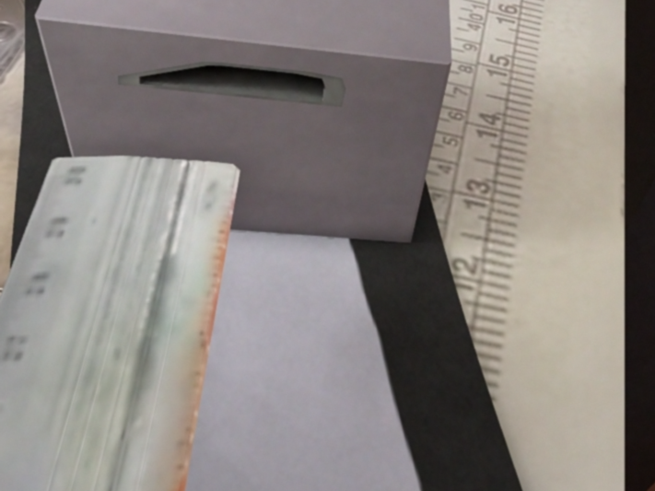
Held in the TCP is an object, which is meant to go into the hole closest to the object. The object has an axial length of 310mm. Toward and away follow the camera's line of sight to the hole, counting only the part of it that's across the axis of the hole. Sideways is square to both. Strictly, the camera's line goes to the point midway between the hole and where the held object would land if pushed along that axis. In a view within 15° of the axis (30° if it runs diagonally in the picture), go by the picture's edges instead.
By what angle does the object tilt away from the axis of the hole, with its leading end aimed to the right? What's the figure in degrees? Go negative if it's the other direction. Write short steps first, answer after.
Leading end at (148, 160)
50 mm back along its center line: (65, 463)
If it were straight, that would be at (63, 465)
The difference has a component of 1.4 px to the right
At about 8.78 px/mm, that's 1.4 / 8.78 = 0.2 mm
Its back end leans asin(0.2 / 50) = 0° that way
Answer: 0

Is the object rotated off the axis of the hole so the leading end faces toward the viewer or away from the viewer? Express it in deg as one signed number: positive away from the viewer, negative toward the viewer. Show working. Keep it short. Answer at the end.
If it were straight, the object would be seen about 51° from end-on
It's seen about 51° from end-on
Its back end leans 51 - 51 = 0°
Answer: 0

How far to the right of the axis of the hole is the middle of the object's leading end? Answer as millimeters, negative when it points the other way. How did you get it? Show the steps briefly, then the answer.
Leading end at (148, 160), hole at (233, 80)
Gap along the axis ≈ 23.8 mm
Pushed straight in, it lands at (175, 61)
Its miss has a component of 60.2 px to the left
Scale that way ≈ 5.75 px/mm
Offset = 60.2 / 5.75 = 10.5 mm
Answer: -10.5

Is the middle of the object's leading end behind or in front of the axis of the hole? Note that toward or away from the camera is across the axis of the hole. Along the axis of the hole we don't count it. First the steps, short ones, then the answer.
Leading end at (148, 160), hole at (233, 80)
Gap along the axis ≈ 23.8 mm
Pushed straight in, it lands at (175, 61)
Its miss has a component of 3.6 px toward the viewer
Scale that way ≈ 3.87 px/mm
Offset = 3.6 / 3.87 = 0.9 mm
Answer: in front

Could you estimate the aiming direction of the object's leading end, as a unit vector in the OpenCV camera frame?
[-0.05, -0.76, 0.65]

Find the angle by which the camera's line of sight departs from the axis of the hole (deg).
45°
